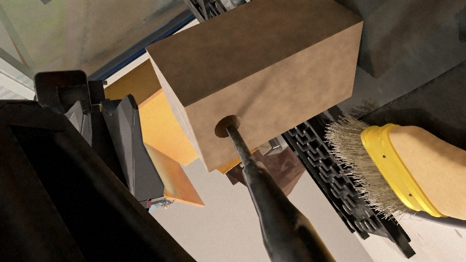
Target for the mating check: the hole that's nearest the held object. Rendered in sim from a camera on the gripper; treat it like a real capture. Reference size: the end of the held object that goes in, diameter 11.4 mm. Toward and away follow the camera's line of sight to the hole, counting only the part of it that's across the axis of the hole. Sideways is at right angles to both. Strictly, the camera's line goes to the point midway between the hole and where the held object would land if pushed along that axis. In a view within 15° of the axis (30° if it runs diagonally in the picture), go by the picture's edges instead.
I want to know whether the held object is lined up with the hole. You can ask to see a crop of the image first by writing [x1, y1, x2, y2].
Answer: [170, 80, 300, 210]
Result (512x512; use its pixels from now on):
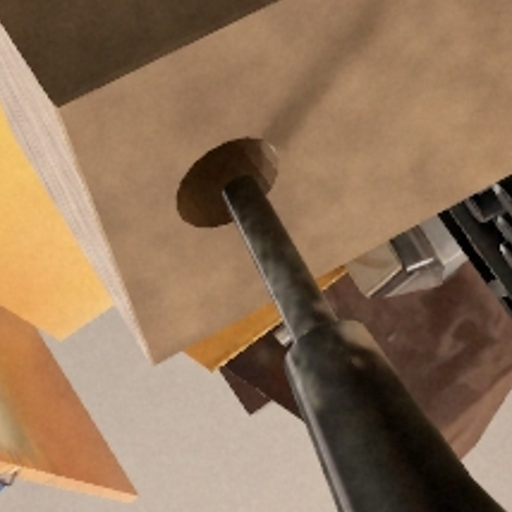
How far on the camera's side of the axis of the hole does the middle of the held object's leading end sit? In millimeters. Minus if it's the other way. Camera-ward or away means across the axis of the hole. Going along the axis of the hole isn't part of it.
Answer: -0.9
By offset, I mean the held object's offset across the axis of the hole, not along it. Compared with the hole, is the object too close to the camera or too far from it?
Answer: Too far
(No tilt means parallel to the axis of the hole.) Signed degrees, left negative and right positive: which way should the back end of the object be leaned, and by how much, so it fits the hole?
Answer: +7°
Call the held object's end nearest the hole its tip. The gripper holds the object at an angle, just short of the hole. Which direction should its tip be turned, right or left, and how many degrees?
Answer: Left, 7 degrees
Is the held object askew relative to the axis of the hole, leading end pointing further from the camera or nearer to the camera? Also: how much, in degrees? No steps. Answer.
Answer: 1° nearer
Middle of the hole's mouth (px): (228, 183)
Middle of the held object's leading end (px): (240, 189)
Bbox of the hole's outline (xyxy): [176, 137, 278, 228]
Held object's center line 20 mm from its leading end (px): (313, 326)
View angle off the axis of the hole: 51°
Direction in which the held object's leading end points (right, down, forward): [-0.38, -0.71, 0.60]
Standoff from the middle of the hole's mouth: 0.9 mm
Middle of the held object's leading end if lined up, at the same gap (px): (231, 188)
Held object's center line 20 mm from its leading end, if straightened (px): (331, 312)
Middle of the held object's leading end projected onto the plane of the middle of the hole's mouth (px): (236, 184)
